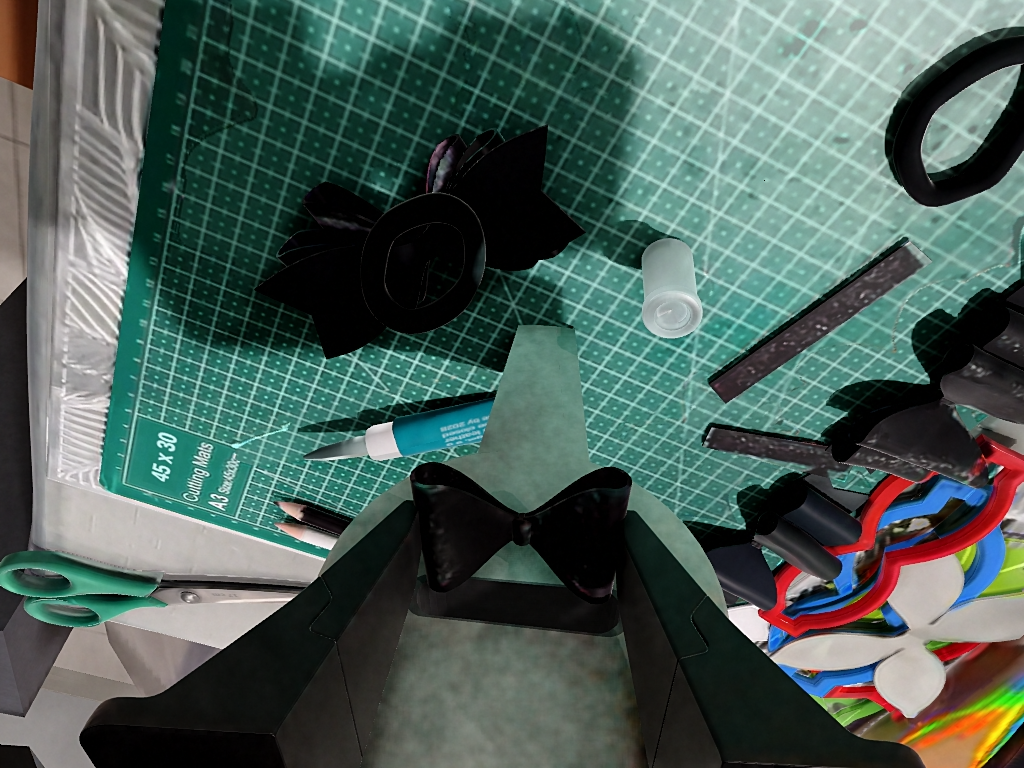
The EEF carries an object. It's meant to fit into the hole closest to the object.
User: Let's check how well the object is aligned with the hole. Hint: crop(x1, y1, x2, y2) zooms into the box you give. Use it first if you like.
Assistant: crop(340, 398, 710, 768)
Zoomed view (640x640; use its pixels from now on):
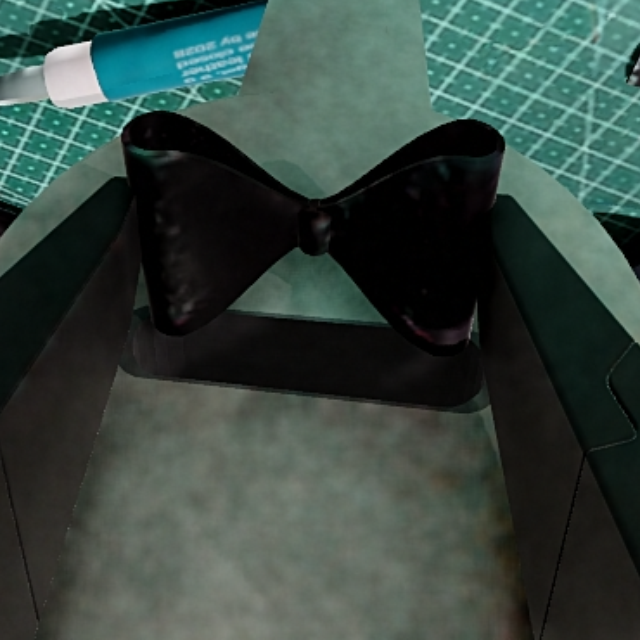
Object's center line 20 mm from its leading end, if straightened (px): [310, 242]
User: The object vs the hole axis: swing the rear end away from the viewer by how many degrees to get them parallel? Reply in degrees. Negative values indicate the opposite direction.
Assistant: -12
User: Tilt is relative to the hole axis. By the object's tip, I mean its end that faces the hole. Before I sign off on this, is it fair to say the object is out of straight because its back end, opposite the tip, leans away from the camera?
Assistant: Yes
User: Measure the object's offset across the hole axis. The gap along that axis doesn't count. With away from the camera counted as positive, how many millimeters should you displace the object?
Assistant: -3.8 mm
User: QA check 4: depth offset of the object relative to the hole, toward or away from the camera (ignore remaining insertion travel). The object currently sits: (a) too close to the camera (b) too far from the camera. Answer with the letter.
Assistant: b
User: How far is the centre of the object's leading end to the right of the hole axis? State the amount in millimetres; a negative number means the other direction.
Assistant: -0.1
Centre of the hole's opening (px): [308, 356]
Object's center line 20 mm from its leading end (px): [310, 217]
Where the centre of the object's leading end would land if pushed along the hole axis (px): [308, 332]
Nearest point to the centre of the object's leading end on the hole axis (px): [308, 351]
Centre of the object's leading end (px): [308, 326]
